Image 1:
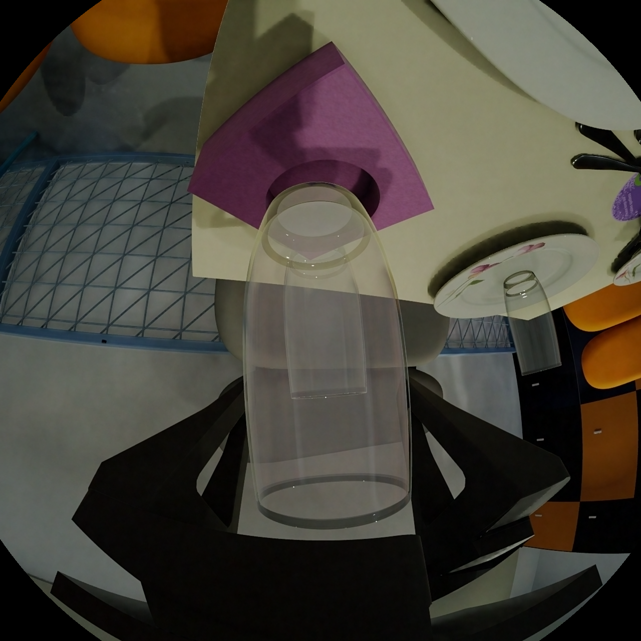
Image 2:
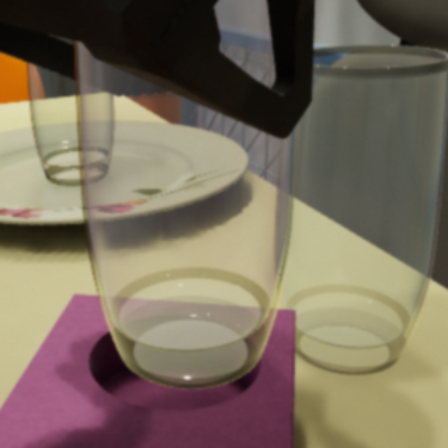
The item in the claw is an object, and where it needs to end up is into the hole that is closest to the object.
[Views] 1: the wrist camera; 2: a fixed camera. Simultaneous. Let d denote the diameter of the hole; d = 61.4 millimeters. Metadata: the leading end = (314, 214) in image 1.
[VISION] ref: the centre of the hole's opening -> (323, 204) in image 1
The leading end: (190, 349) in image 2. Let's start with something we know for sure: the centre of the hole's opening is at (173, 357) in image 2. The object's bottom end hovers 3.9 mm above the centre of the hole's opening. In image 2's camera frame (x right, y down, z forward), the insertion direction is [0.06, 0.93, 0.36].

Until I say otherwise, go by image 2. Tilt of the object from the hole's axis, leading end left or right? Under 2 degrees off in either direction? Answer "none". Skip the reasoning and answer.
none

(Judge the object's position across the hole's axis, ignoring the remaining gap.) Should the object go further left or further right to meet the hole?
left

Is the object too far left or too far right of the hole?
right

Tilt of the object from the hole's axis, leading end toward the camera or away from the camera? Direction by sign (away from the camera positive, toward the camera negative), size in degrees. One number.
1
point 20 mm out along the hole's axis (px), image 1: (326, 233)
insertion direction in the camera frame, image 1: [-0.07, -0.95, 0.31]
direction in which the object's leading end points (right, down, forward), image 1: [-0.06, -0.94, 0.34]
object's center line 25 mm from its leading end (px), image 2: (188, 287)
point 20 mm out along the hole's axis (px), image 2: (172, 308)
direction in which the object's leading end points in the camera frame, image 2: [0.07, 0.92, 0.39]
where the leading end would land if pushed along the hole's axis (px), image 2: (190, 358)
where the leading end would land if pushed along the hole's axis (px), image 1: (314, 208)

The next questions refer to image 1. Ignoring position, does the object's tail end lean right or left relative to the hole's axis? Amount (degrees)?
0 degrees

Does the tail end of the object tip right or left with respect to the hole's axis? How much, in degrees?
0 degrees
